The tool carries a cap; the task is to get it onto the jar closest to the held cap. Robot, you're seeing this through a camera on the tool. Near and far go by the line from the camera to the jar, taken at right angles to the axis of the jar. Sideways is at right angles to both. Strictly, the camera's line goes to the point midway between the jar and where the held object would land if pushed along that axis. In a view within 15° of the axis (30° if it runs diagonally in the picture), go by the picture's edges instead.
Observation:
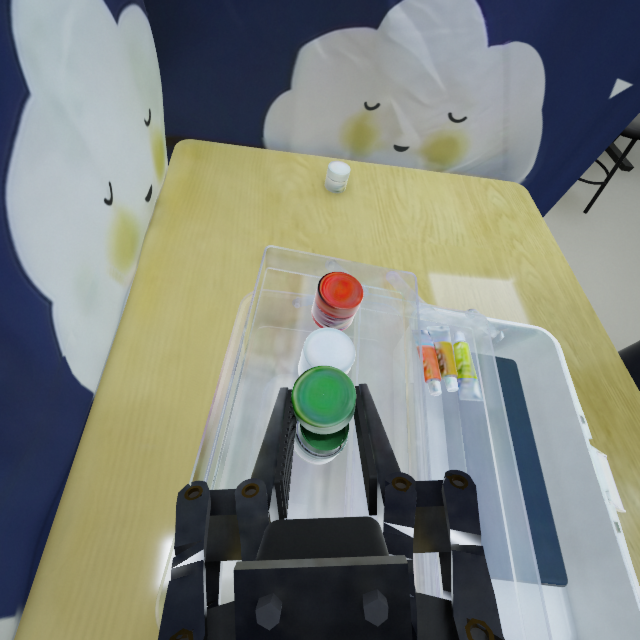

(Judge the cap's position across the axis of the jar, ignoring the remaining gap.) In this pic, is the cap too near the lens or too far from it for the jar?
Too far

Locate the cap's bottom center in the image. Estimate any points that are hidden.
(324, 402)

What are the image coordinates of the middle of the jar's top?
(324, 424)

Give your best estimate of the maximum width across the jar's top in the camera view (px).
51

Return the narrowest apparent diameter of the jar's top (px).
48

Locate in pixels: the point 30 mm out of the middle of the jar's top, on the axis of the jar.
(335, 407)

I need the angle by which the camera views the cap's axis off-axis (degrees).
20.2

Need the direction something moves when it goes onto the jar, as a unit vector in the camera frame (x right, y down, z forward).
[-0.17, 0.53, 0.83]

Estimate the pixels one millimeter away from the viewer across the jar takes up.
1.8

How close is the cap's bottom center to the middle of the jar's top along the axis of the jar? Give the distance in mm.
13.7 mm

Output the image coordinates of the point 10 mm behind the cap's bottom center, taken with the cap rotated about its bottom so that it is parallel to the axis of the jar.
(327, 396)

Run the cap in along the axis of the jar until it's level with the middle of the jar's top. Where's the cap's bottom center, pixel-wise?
(320, 410)
